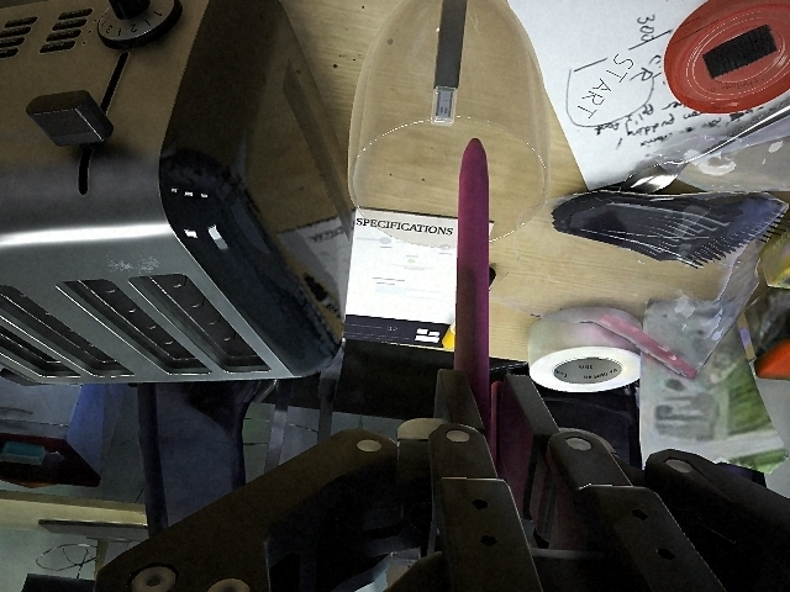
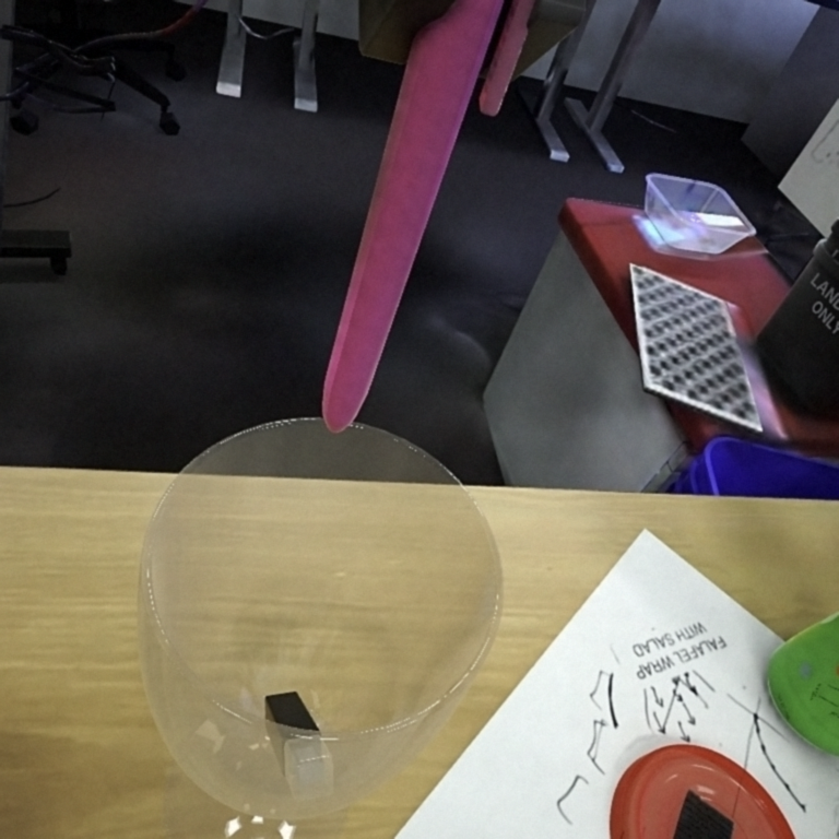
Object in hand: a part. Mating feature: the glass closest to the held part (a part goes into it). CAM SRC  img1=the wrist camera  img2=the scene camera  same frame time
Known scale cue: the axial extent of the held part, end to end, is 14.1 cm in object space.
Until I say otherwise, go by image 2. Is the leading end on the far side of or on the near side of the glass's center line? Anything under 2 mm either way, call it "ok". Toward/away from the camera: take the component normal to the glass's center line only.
far side

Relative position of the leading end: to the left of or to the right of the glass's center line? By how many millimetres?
8 mm left

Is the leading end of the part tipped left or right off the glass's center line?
left

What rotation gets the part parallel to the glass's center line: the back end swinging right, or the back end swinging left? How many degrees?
2° left
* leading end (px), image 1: (475, 138)
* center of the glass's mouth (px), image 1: (447, 191)
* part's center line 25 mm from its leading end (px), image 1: (474, 199)
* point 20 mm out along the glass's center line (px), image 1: (446, 233)
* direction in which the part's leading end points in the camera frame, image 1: [0.07, -0.90, 0.42]
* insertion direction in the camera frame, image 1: [0.06, -0.86, 0.50]
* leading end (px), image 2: (334, 429)
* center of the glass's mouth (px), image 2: (334, 550)
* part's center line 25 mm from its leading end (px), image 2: (354, 363)
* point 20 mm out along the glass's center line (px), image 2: (351, 498)
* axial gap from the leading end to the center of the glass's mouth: 3 mm
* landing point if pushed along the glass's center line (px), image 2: (332, 436)
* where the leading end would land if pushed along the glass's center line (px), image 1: (475, 133)

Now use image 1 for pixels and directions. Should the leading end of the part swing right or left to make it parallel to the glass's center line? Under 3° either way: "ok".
ok

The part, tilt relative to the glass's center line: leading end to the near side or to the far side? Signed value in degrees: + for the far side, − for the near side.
-5
